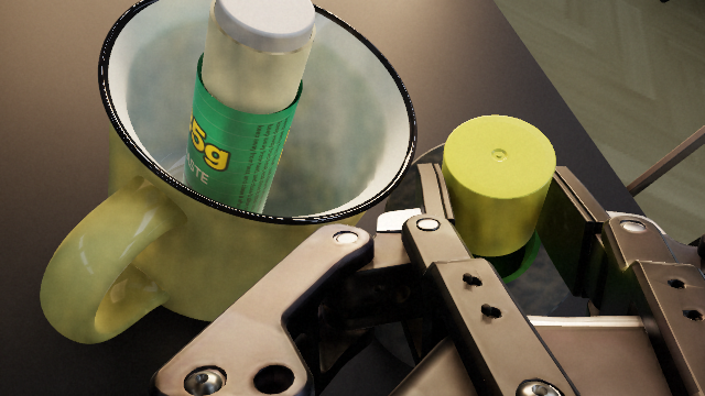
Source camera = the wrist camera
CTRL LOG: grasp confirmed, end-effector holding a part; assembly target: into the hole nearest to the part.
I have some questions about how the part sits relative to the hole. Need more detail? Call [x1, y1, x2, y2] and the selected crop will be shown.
[370, 130, 590, 350]
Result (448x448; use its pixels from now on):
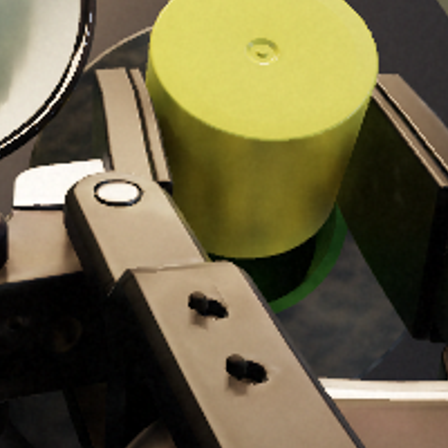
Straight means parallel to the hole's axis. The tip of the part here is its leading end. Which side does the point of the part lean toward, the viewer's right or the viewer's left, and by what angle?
The viewer's left, 2°
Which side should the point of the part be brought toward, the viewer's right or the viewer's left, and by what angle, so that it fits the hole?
The viewer's right, 2°
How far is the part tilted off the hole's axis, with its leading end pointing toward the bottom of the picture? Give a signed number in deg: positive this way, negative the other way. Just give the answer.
20
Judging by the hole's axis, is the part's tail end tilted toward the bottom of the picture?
no
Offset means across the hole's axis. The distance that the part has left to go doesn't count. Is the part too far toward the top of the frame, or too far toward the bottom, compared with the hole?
Too far toward the top
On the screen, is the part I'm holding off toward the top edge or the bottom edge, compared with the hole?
top
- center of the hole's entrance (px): [229, 204]
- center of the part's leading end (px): [235, 173]
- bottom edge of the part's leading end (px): [247, 259]
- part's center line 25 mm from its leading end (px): [258, 70]
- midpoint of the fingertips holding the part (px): [237, 134]
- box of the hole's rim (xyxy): [123, 104, 336, 308]
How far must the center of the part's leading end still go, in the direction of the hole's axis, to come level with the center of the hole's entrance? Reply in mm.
Hard to tell from nearly end-on: roughly 3 to 23 mm. A look from the side would help.
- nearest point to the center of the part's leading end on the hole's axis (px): [236, 188]
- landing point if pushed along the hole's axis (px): [228, 189]
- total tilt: 20°
